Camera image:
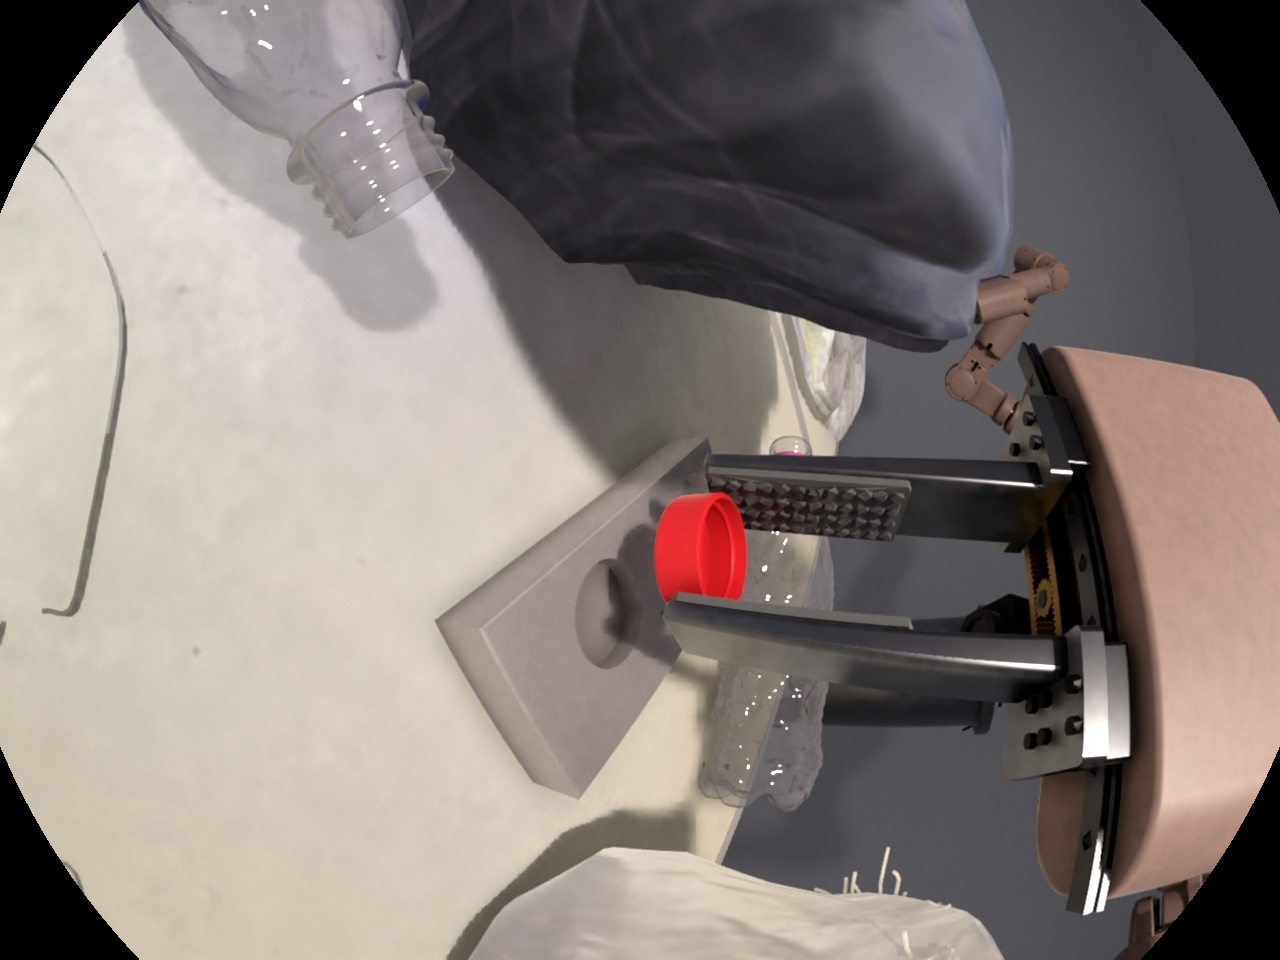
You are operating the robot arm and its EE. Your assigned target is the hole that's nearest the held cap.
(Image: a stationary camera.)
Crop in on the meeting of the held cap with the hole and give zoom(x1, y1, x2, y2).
zoom(400, 370, 830, 800)
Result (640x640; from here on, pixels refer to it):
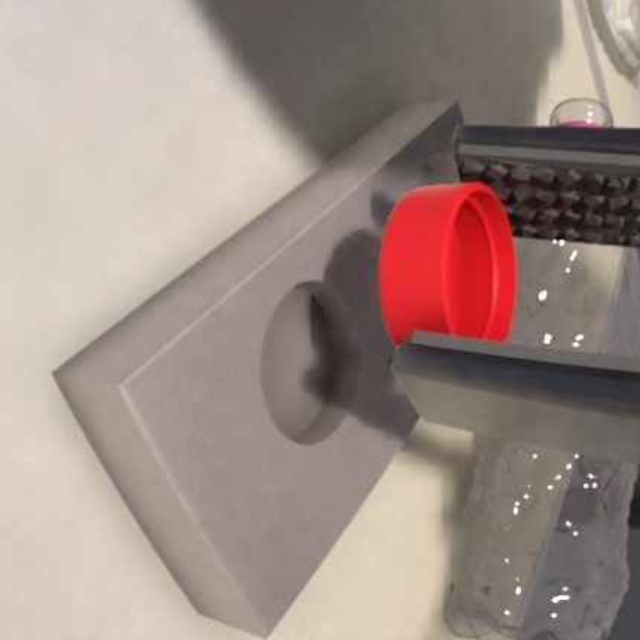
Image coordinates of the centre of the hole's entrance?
(314, 362)
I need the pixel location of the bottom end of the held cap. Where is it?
(422, 277)
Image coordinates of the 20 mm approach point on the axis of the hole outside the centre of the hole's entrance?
(408, 368)
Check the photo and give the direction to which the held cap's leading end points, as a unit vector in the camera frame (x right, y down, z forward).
[-0.84, 0.09, 0.54]
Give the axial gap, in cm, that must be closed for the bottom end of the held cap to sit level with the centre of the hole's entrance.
2.3 cm
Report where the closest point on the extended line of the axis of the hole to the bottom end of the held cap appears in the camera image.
(425, 368)
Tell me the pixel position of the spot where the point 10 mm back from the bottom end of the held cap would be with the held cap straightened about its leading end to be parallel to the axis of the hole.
(476, 275)
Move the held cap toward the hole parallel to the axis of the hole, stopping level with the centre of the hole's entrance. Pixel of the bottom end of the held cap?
(311, 279)
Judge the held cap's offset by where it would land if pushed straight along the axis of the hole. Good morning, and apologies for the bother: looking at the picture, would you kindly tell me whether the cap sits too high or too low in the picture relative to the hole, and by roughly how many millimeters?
Too high, by 16 mm
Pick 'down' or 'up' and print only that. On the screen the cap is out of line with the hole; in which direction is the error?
up
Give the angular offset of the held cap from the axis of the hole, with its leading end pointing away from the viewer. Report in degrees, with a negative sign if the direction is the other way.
0
